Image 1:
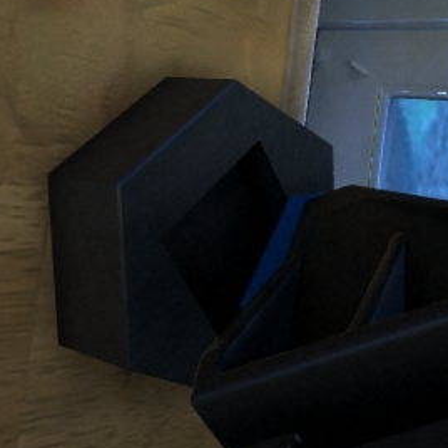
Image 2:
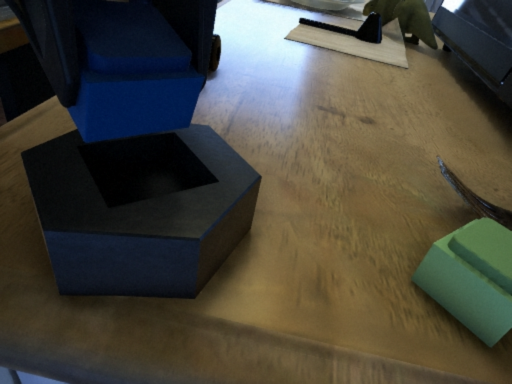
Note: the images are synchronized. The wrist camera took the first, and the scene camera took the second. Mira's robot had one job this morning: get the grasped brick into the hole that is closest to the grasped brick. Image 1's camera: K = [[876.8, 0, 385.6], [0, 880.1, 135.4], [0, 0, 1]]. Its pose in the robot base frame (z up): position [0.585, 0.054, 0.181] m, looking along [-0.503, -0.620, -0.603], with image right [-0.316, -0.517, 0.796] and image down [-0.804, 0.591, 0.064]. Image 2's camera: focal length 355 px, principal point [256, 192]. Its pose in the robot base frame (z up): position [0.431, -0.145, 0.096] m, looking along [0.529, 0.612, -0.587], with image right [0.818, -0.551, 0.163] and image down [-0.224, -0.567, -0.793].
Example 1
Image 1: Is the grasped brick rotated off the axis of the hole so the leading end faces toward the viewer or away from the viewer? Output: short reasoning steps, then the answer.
If it were straight, the grasped brick would be seen about 49° from end-on
It's seen about 57° from end-on
Its back end leans 57 - 49 = 8° away from the viewer, so its leading end points toward the viewer
Answer: toward
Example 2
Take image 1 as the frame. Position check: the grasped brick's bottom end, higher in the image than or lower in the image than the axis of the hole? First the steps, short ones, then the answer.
Leading end at [298, 296], hole at [243, 245]
Gap along the axis ≈ 20.8 mm
Pushed straight in, it lands at [235, 281]
Its miss has a component of 37.3 px toward the bottom of the picture
Scale that way ≈ 4.21 px/mm
Offset = 37.3 / 4.21 = 8.9 mm
Answer: lower
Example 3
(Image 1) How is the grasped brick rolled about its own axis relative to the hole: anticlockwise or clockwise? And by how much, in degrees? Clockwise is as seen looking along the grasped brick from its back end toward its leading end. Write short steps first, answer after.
Across its leading end, its midline runs from [274, 354] to [320, 244]
Matched to the hole, that would run from [271, 350] to [322, 248]
So it's rolled about 5° anticlockwise
Answer: 5° anticlockwise
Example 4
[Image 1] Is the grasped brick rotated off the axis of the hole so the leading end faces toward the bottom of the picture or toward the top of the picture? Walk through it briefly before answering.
Leading end at [298, 296]
10 mm back along its center line: [336, 293]
If it were straight, that would be at [332, 304]
The difference has a component of 11.7 px toward the top of the picture
At about 4.62 px/mm, that's 11.7 / 4.62 = 2.5 mm
Its back end leans asin(2.5 / 10) = 14° that way, so its leading end points toward the bottom of the picture
Answer: down
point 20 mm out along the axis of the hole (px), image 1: [304, 257]
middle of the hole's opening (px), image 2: [147, 163]
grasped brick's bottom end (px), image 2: [120, 99]
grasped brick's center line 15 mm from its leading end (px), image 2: [125, 57]
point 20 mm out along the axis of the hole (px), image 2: [146, 109]
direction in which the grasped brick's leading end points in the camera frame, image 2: [-0.36, 0.62, 0.70]
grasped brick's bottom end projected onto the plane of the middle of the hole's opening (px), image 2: [123, 156]
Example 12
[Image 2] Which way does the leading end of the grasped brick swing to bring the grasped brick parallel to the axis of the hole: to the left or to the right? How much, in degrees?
8° right
